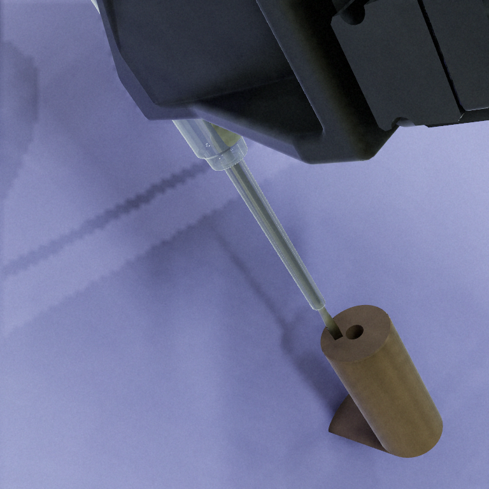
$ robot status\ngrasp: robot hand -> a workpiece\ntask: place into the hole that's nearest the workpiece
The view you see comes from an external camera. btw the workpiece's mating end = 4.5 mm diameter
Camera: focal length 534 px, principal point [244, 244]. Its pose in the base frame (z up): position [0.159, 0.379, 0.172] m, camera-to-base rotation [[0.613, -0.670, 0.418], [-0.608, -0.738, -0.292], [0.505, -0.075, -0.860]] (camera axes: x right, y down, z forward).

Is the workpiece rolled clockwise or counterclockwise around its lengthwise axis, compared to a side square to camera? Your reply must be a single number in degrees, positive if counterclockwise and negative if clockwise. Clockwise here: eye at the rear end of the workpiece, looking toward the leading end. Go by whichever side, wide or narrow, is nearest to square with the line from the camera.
-6

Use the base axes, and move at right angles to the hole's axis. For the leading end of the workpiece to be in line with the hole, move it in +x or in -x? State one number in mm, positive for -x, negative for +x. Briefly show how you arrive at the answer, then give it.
Move right ≈ 4.9 mm, along [0.83, -0.12, 0.54]
Move away from the camera ≈ 0.9 mm, along [0.55, 0.19, -0.81]
x: 4.9 × 0.83 + 0.9 × 0.55 = 4.6 mm
Final answer: -4.6

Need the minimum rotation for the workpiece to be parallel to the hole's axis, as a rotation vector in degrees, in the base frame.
[0, 0, 0]

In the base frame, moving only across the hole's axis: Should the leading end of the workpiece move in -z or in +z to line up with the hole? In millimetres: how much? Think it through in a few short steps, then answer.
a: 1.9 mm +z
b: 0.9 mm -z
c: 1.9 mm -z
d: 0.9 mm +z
Move right ≈ 4.9 mm, along [0.83, -0.12, 0.54]
Move away from the camera ≈ 0.9 mm, along [0.55, 0.19, -0.81]
z: 4.9 × 0.54 + 0.9 × -0.81 = 1.9 mm
Final answer: a

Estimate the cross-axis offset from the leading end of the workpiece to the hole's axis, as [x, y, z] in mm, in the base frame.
[4.6, -0.5, 1.9]

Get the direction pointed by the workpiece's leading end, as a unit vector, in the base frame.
[0.00, -0.97, -0.22]

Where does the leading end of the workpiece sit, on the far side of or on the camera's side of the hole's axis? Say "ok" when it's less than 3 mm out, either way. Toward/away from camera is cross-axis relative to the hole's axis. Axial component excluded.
ok

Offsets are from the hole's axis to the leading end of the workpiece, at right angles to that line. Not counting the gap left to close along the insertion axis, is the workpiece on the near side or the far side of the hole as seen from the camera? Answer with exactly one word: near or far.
near
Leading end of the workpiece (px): [338, 337]
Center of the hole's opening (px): [354, 332]
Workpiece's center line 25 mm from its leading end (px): [303, 279]
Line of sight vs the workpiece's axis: 48°
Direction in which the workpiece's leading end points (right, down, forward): [0.48, 0.74, 0.48]
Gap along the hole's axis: 1.8 mm
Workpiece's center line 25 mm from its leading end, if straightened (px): [303, 279]
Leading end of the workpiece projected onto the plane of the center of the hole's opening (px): [341, 341]
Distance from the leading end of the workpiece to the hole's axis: 5.0 mm
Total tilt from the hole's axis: 0°
